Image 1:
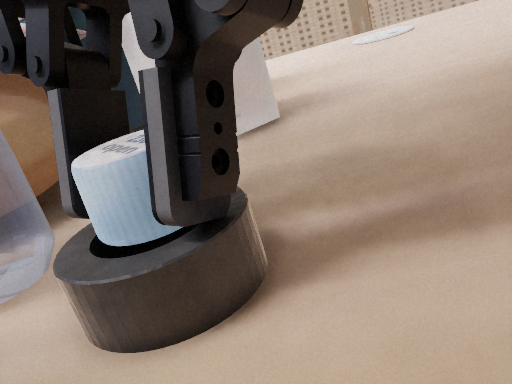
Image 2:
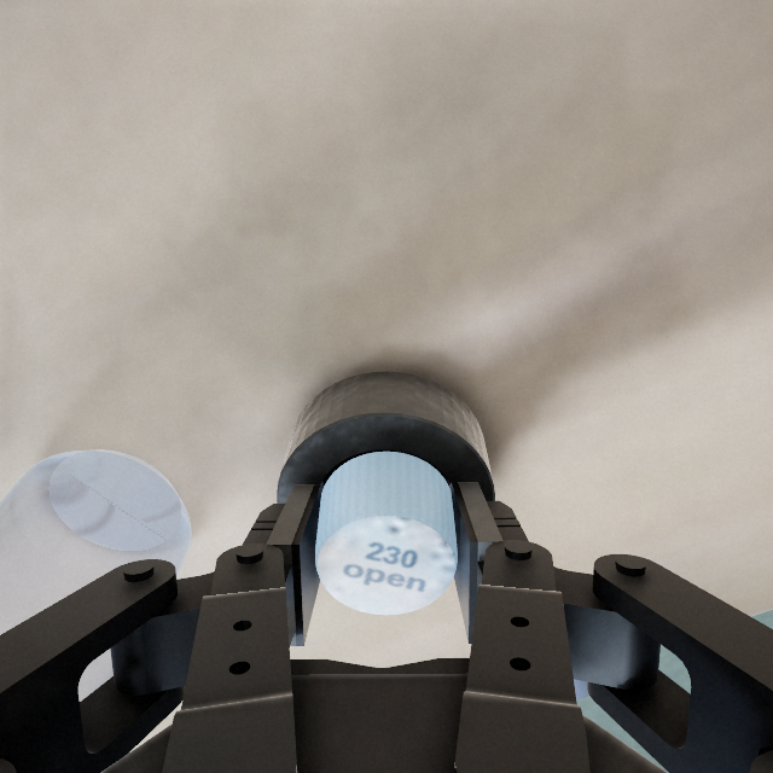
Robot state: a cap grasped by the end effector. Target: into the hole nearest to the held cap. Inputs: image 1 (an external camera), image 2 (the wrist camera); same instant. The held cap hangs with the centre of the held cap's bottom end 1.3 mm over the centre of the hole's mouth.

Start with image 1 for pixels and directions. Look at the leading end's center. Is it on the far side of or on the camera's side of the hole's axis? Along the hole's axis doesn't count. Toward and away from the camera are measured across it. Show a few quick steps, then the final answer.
Image 1: leading end at [156, 216], hole at [151, 223]
Image 2: leading end at [386, 503], hole at [385, 506]
Let g be the gap along the axis, d the offset away from image 1's camera, and s the offset to the right in image 1
s ≈ 2.0 mm
In image 1 it looks 1.5 mm out along the axis: 0.94 g + 0.34 d = 1.5
In image 2 it looks 0.2 mm across the axis (right is positive): -0.83 d + 0.56 s = 0.2
Solving: g = 1.2 mm, d = 1.1 mm
Answer: far side
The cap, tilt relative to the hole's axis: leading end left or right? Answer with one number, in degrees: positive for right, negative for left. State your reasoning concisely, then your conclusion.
Leading end at [156, 216]
20 mm back along its center line: [131, 151]
If it were straight, that would be at [130, 151]
The difference has a component of 0.3 px right
At about 3.74 px/mm, that's 0.3 / 3.74 = 0.1 mm
Its back end leans asin(0.1 / 20) = 0° that way
Answer: 0
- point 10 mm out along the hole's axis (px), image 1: [139, 192]
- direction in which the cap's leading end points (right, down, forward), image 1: [0.27, 0.89, 0.36]
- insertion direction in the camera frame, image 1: [0.27, 0.90, 0.35]
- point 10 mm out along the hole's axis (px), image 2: [385, 533]
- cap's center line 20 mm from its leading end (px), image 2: [386, 560]
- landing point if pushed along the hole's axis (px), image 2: [386, 499]
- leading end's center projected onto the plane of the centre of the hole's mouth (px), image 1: [157, 219]
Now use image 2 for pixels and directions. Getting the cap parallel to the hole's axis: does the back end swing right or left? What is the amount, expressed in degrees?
left, 1°
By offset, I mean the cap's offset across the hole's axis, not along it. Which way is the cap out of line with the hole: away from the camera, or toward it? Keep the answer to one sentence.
It is out of line toward the camera.
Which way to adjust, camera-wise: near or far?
Far.
